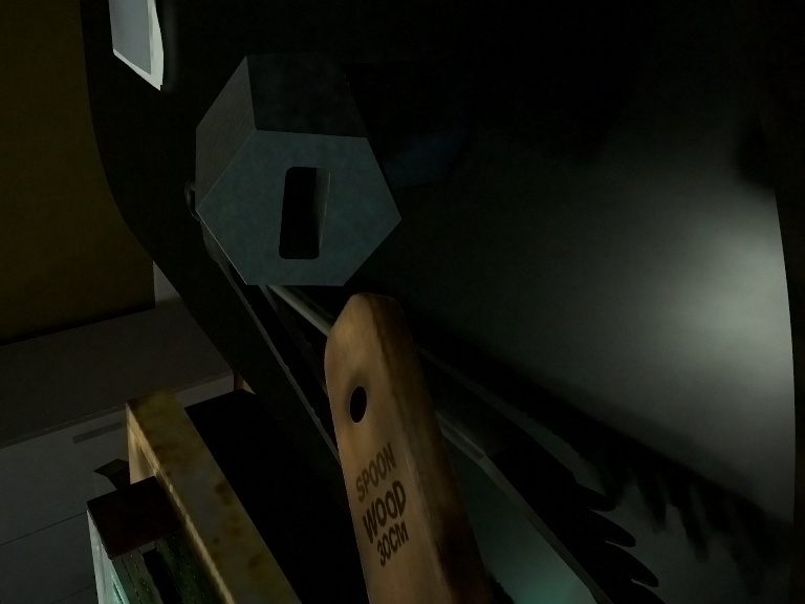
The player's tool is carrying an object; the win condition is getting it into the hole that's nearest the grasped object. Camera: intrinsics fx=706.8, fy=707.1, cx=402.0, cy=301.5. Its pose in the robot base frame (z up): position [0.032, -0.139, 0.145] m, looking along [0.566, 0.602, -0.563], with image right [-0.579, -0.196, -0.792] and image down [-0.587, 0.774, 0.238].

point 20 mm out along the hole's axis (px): (314, 270)
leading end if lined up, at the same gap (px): (321, 302)

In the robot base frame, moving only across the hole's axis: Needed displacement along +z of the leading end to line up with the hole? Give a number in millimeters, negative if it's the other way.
6.3
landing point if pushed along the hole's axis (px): (333, 226)

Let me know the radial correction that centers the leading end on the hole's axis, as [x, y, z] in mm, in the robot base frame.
[2.8, -2.4, 6.3]
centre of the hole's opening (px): (303, 215)
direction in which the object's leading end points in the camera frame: [-0.23, -0.72, 0.65]

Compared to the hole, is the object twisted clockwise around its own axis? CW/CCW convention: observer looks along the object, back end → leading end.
yes

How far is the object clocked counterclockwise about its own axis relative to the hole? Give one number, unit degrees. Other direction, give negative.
-15.2
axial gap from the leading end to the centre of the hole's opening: 29.9 mm

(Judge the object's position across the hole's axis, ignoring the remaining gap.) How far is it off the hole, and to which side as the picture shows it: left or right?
5.8 mm to the right

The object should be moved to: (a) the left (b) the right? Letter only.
a

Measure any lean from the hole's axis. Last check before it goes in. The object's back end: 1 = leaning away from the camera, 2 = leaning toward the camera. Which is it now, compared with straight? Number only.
1

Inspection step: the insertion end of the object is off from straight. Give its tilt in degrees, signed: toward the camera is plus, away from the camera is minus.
7.3°

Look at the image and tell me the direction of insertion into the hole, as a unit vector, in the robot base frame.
[0.92, 0.00, -0.40]

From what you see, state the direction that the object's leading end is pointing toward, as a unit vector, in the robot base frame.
[0.92, -0.12, -0.36]
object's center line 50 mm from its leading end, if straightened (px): (413, 546)
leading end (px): (355, 313)

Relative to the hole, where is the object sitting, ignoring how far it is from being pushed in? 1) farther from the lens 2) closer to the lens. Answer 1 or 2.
1

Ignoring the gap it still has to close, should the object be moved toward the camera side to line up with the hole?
Yes
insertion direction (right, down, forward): [-0.21, -0.63, 0.74]
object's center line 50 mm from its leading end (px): (418, 566)
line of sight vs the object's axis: 49.0°
